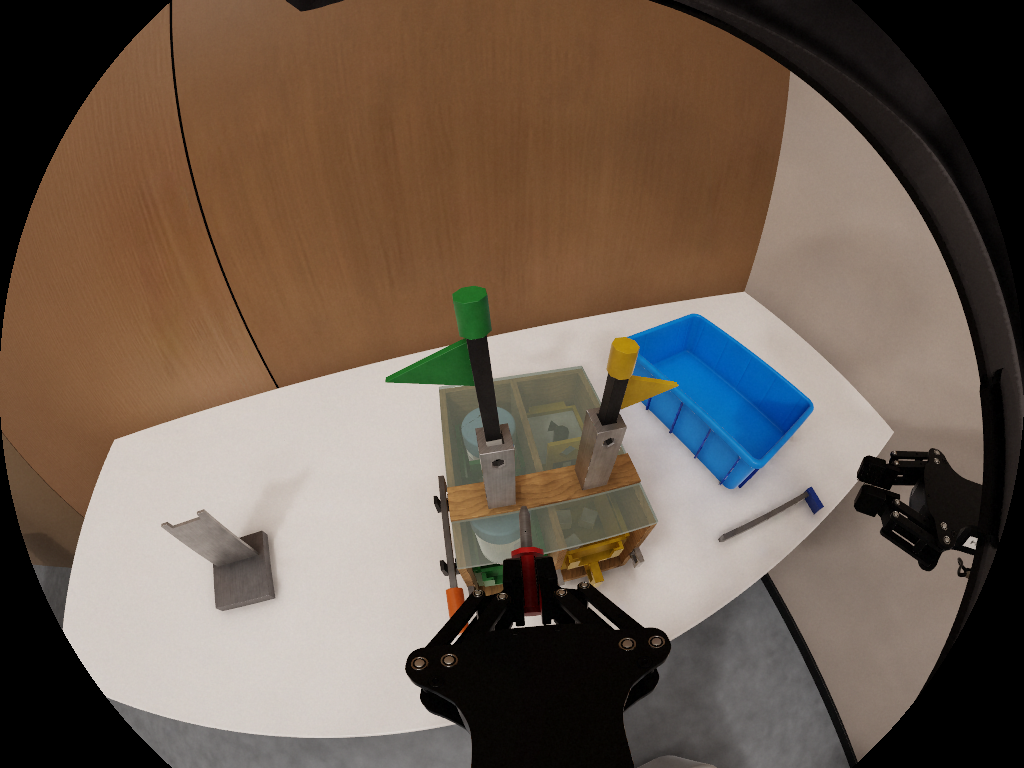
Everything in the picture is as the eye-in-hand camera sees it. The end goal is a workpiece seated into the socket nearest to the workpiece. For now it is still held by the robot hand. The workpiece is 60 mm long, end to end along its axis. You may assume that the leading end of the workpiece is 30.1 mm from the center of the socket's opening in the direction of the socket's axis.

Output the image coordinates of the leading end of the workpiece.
[523, 506]

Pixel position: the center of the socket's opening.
[498, 463]

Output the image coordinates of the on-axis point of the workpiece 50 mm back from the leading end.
[530, 595]

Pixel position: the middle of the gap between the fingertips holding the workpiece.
[527, 561]

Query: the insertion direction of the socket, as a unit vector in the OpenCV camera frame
[-0.20, -0.67, 0.72]

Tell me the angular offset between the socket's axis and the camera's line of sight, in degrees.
56.0 deg

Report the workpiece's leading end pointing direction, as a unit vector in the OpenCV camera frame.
[-0.04, -0.67, 0.74]

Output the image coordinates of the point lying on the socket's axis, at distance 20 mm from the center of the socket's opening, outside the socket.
[504, 492]

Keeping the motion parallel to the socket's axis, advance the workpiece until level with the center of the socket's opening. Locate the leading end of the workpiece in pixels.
[512, 462]

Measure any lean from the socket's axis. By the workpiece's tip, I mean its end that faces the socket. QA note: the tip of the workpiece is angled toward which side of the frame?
Right

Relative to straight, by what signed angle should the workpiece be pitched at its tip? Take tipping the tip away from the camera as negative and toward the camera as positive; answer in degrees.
+1.6°

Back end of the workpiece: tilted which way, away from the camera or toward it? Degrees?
Toward the camera, 1.6°

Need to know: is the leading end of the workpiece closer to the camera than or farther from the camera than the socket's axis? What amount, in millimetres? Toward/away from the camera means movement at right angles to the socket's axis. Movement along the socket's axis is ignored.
Farther, 2.6 mm

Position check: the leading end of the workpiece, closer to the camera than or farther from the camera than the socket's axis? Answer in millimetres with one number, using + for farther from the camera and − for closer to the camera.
+2.6

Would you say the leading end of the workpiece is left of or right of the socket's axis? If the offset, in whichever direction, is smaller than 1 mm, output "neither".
Right

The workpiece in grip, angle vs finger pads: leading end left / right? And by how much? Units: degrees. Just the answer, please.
Right, 0.3 deg
